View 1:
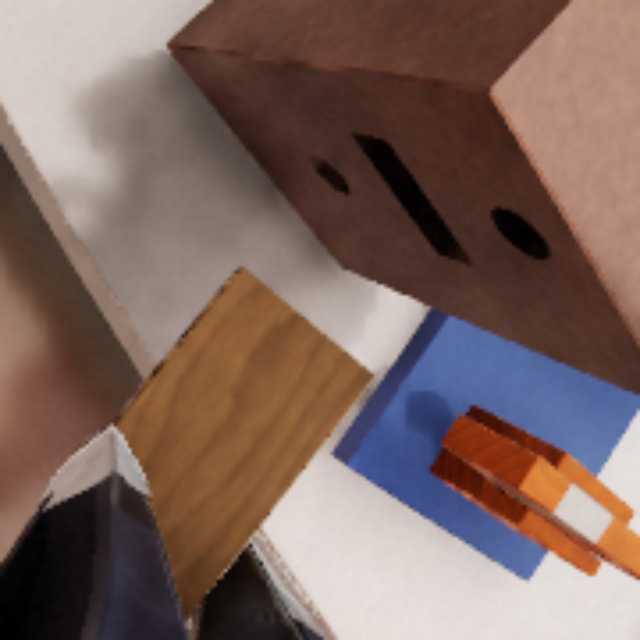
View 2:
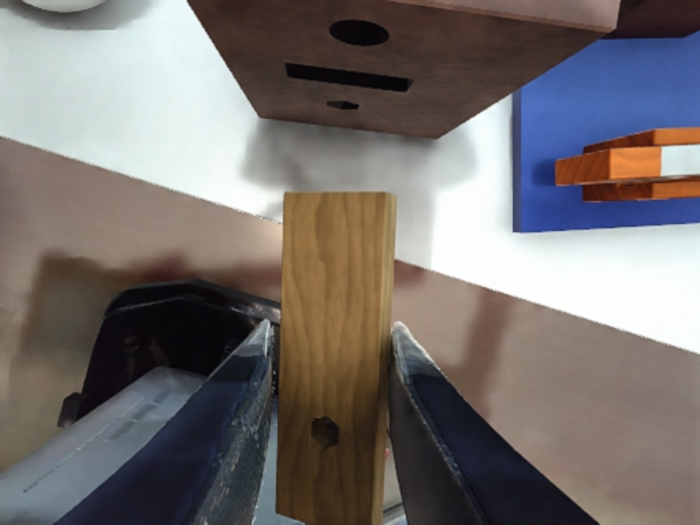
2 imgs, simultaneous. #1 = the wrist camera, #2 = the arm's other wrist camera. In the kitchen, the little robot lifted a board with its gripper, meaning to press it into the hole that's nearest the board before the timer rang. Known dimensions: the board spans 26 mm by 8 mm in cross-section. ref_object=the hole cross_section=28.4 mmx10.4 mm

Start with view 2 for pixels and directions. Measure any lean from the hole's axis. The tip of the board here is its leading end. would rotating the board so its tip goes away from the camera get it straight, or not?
no

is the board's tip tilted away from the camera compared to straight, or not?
yes

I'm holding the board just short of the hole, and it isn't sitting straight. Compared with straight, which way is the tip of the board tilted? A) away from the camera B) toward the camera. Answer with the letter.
A

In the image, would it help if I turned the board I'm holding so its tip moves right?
Yes
